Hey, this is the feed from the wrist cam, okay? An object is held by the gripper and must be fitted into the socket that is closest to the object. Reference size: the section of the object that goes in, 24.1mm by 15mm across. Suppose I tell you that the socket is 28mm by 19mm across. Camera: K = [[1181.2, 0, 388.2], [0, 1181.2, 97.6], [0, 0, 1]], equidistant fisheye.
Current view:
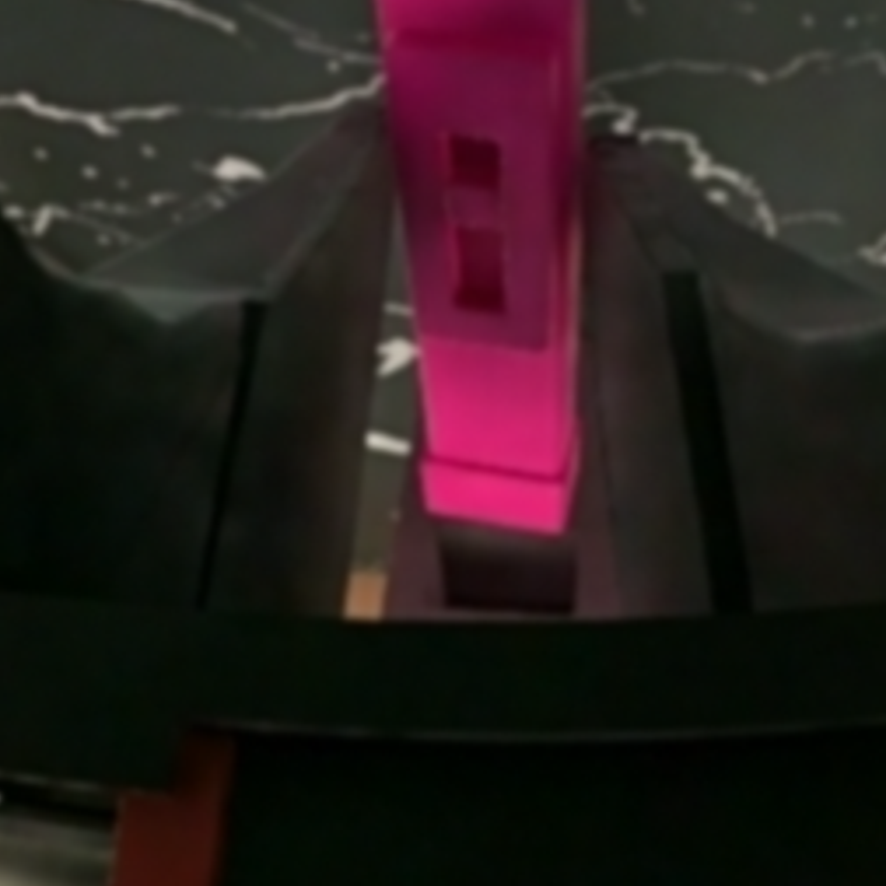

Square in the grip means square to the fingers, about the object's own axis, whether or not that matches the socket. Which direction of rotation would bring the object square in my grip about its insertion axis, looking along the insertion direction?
Counterclockwise
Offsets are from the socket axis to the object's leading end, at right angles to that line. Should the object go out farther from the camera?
No
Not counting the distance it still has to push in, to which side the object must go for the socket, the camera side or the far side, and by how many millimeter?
To the camera side, 5.6 mm.
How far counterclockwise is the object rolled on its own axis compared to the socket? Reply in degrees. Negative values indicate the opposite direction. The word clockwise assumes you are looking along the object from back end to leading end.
-7
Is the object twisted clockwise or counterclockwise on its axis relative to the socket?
clockwise
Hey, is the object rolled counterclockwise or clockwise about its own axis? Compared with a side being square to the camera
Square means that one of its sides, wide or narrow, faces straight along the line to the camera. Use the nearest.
clockwise
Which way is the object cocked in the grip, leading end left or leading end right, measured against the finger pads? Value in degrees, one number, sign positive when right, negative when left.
2
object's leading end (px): (502, 489)
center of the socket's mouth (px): (503, 568)
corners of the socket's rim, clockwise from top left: (434, 520), (581, 528), (575, 617), (421, 607)
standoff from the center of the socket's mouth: 19.4 mm
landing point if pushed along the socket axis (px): (504, 542)
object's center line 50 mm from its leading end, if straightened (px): (494, 306)
